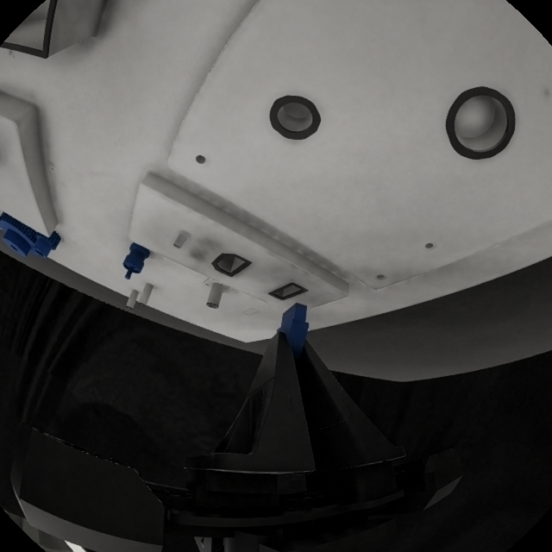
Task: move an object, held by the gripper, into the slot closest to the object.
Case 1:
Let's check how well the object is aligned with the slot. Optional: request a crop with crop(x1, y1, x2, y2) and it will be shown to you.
crop(230, 270, 330, 370)
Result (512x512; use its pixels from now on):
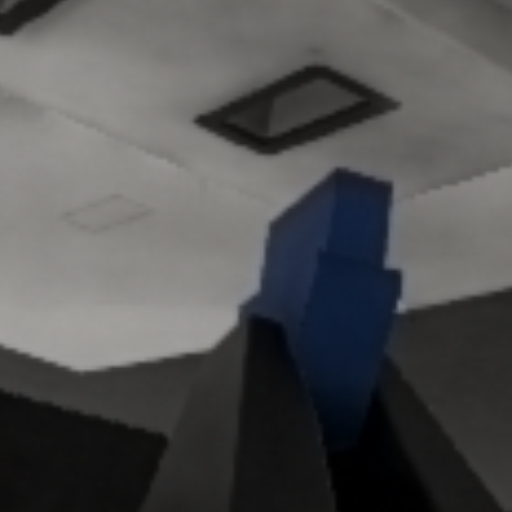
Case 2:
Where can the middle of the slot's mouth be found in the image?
[291, 113]
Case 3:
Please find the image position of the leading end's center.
[328, 204]
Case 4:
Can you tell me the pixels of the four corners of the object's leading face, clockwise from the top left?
[268, 223], [337, 166], [394, 183], [320, 238]
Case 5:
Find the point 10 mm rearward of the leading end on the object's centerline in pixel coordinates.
[317, 291]
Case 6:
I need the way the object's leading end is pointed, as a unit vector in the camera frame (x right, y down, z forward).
[0.15, -0.85, 0.51]
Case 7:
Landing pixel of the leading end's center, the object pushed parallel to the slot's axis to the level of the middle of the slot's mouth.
[340, 121]
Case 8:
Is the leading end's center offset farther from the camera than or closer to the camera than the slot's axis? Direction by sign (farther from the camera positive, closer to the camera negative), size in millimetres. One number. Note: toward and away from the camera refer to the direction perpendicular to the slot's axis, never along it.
0
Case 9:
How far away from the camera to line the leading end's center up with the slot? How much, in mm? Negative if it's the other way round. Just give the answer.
0
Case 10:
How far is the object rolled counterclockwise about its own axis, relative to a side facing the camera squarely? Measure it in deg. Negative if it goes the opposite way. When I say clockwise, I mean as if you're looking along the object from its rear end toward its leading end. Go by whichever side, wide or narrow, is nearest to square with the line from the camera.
-22
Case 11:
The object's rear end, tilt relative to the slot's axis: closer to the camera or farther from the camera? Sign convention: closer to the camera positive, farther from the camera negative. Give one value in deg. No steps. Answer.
2
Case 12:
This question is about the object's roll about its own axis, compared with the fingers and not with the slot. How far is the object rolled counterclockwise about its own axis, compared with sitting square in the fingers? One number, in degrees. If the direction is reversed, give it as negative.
7
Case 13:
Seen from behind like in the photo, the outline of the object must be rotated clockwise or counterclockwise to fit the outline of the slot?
clockwise
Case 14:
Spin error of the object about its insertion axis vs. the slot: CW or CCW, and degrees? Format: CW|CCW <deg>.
CCW 15
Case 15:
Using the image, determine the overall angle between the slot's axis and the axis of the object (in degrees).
3
